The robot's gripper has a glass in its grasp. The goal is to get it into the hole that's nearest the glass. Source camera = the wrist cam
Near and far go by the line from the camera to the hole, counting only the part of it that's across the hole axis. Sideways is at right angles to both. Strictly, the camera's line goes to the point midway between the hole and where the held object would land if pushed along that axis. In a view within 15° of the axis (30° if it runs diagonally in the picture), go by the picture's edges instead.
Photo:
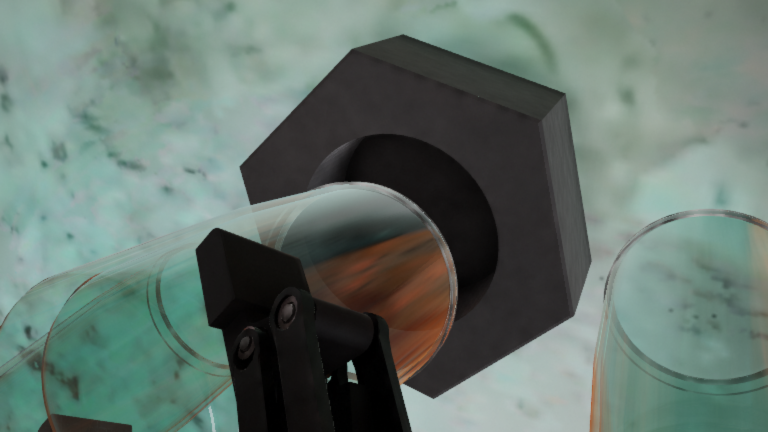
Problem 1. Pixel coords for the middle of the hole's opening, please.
(394, 236)

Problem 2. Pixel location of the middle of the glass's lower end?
(360, 282)

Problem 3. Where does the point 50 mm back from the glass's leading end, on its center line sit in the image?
(277, 326)

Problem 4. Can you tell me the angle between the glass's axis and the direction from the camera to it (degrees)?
28.1°

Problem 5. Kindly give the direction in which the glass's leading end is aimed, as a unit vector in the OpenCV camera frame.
[0.39, -0.13, 0.91]

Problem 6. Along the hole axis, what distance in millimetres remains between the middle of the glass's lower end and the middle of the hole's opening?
10 mm

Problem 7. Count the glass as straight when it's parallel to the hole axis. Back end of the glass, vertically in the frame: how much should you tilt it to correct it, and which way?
8.4°, down

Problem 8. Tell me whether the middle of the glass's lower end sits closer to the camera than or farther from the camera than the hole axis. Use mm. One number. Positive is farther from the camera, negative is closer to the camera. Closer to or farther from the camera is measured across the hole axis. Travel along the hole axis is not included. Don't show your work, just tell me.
15

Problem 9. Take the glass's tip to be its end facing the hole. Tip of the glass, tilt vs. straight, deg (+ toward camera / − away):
-8.4°

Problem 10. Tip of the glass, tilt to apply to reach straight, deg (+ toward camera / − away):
8.4°
